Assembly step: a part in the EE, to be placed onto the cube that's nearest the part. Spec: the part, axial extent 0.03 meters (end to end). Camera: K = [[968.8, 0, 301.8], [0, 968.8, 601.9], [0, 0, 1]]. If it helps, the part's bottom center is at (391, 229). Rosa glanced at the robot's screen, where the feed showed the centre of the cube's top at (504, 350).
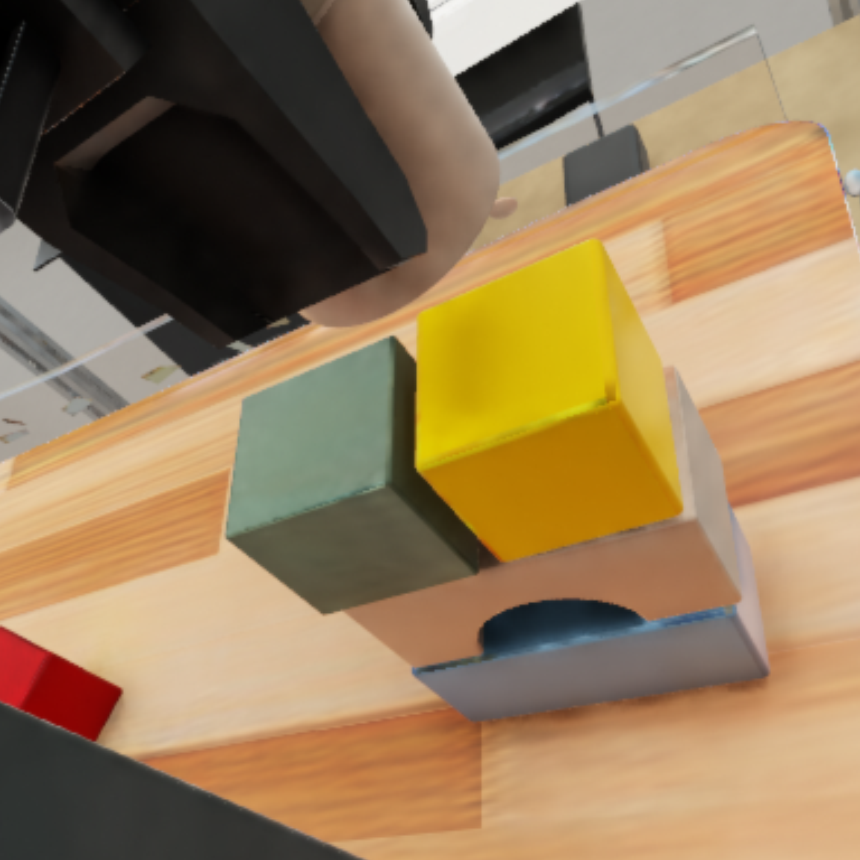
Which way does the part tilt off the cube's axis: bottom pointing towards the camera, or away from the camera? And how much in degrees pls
0 degrees
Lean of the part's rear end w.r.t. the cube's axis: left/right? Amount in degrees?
1 degree left
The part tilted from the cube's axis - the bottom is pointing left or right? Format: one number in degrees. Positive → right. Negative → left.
1
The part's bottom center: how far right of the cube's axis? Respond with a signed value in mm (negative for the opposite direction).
-2.8
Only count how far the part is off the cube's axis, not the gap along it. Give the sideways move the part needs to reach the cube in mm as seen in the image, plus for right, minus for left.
+2.8 mm
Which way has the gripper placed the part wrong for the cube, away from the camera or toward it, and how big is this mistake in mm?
Away from the camera, 1.6 mm.
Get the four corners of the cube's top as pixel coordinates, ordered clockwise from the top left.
(413, 311), (597, 230), (618, 399), (411, 470)
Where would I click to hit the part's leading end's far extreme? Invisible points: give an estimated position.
(355, 177)
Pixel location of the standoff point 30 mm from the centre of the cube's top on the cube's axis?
(393, 190)
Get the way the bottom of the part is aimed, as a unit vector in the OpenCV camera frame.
[0.58, 0.42, 0.70]
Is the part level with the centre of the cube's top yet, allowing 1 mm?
No
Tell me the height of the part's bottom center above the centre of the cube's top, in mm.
25.0
